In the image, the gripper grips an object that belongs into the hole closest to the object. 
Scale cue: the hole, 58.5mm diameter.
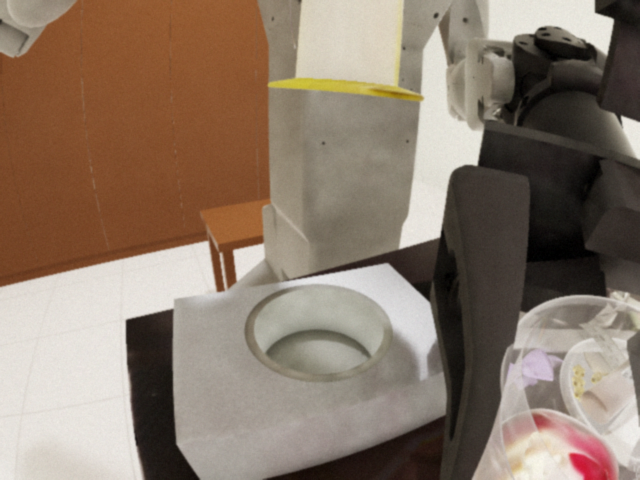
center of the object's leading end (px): (345, 91)
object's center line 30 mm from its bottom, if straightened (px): (348, 14)
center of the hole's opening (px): (318, 324)
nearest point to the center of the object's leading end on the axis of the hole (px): (325, 90)
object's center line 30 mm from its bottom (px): (352, 14)
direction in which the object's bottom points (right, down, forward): [-0.07, 0.89, 0.46]
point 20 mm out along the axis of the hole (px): (319, 288)
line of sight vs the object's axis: 89°
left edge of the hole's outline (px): (255, 320)
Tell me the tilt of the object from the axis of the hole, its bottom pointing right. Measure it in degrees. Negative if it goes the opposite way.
-3
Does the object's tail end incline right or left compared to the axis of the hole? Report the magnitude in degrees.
right, 3°
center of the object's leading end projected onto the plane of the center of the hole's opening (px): (335, 310)
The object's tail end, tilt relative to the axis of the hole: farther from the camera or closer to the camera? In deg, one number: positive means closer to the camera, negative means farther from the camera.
1
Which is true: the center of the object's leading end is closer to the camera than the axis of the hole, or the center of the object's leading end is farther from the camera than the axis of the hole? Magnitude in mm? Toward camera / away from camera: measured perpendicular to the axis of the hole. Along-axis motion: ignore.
farther, 11 mm
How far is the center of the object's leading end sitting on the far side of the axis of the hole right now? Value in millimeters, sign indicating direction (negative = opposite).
11
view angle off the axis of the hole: 49°
